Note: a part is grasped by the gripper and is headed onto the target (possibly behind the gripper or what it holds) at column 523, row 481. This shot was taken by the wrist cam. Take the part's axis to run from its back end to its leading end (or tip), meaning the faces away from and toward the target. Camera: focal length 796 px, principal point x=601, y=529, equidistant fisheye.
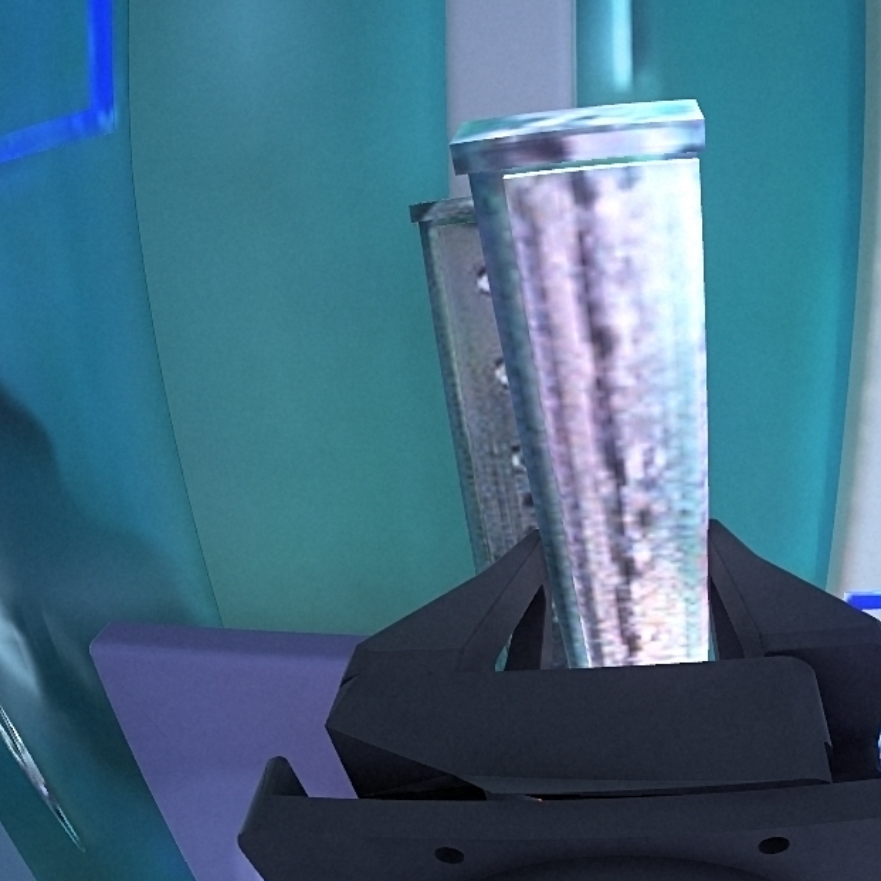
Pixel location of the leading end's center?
x=623, y=508
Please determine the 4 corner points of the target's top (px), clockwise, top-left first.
x=434, y=226, x=542, y=212, x=598, y=688, x=513, y=693
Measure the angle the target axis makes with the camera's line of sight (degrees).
23°
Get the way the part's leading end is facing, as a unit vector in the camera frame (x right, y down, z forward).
[0.00, -0.70, 0.72]
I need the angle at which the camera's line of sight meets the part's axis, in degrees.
43°
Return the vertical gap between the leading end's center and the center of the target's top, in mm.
70 mm
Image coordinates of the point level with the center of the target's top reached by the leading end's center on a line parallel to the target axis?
x=621, y=417
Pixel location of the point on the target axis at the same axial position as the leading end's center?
x=493, y=589
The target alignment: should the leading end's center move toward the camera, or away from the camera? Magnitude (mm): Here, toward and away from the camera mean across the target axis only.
Away, 27 mm
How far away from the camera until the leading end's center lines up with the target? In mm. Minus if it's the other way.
27
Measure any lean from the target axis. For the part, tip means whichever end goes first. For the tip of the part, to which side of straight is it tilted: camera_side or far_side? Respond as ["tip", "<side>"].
["tip", "camera_side"]
